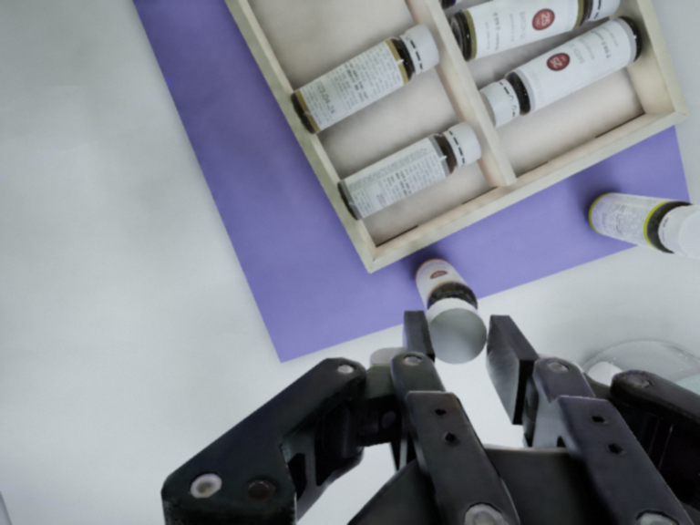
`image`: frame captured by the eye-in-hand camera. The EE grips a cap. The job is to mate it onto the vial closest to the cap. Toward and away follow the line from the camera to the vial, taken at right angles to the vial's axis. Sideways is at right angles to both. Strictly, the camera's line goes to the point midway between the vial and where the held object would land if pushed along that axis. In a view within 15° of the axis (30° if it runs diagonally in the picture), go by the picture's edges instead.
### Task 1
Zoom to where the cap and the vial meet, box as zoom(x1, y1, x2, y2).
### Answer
zoom(370, 230, 500, 360)
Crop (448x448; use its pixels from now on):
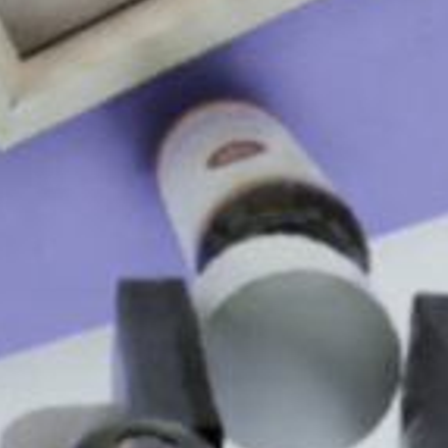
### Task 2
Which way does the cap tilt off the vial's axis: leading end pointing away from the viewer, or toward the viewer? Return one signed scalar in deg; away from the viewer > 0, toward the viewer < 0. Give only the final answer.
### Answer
1
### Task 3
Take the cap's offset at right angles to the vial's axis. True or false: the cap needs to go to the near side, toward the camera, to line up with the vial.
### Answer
False
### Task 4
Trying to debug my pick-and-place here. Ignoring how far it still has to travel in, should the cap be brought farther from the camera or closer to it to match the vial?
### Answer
Farther
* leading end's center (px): (277, 323)
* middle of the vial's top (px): (296, 286)
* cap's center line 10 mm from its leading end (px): (292, 356)
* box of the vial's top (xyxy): [228, 222, 364, 351]
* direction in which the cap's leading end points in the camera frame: [0.07, -0.20, 0.98]
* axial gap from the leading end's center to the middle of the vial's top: 35 mm
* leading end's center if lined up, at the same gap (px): (355, 387)
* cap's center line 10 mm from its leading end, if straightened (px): (294, 356)
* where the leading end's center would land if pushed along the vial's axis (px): (231, 233)
